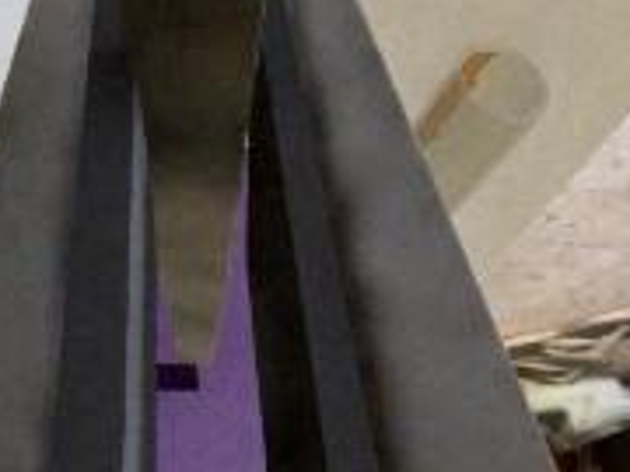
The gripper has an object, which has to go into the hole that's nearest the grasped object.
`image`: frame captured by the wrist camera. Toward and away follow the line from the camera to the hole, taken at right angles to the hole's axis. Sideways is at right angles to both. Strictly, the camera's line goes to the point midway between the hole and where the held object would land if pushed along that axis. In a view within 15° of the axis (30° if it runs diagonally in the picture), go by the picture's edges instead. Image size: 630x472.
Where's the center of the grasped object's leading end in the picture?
[195, 357]
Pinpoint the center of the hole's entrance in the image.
[172, 377]
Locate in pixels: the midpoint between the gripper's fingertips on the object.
[194, 134]
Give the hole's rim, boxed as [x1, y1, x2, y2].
[145, 363, 199, 391]
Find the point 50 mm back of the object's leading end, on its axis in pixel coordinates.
[195, 292]
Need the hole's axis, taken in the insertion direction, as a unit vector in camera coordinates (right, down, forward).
[-0.20, 0.48, 0.86]
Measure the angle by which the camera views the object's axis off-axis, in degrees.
9.5°
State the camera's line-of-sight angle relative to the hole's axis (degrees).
23.8°
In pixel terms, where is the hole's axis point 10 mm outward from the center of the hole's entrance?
[183, 357]
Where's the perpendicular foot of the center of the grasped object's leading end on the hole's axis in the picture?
[184, 355]
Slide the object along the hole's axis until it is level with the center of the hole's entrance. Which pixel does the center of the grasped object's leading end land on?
[183, 378]
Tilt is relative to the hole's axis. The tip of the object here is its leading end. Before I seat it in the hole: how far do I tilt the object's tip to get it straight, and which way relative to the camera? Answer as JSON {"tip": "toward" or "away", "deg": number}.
{"tip": "toward", "deg": 17.1}
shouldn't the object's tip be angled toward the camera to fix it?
yes
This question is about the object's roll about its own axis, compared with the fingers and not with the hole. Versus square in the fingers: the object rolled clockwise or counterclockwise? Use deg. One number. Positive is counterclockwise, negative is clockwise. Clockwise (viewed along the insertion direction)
-10.5
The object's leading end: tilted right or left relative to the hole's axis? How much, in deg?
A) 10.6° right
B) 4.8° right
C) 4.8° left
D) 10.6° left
B
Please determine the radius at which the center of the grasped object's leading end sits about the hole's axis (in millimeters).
2.1 mm
